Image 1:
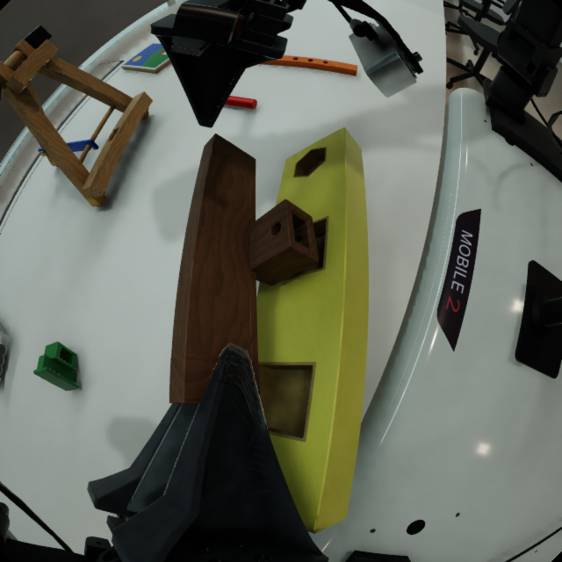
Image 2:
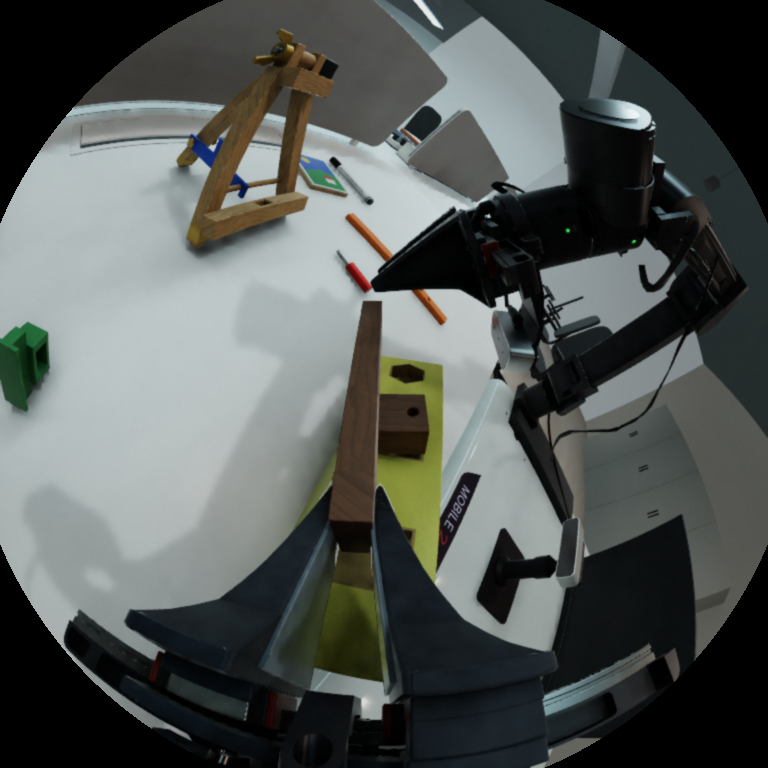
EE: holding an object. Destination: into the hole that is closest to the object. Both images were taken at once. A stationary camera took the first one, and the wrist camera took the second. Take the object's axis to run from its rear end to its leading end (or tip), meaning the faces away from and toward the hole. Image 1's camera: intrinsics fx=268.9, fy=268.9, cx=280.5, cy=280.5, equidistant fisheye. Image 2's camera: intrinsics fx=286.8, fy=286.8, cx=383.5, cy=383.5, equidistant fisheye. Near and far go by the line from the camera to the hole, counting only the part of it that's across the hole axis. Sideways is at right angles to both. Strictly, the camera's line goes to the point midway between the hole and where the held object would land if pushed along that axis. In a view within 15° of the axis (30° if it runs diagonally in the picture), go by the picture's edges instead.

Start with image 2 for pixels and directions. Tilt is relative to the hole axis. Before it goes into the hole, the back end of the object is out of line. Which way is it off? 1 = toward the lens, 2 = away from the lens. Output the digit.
1
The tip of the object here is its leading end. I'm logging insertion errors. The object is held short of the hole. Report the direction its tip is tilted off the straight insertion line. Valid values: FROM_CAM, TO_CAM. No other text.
FROM_CAM
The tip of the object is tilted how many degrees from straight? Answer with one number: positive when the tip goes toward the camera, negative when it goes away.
-7°
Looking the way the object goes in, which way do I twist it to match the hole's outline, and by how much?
Clockwise, 9°
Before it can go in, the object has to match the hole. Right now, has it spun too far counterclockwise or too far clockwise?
counterclockwise
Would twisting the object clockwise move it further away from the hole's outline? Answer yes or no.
No
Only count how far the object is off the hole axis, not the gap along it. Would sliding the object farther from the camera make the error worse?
No
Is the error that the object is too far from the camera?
No
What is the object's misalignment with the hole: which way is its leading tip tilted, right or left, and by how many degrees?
Right, 3 degrees
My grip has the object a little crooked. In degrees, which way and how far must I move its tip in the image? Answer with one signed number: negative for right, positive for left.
3°
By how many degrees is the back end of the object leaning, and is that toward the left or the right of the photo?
3°, toward the left.
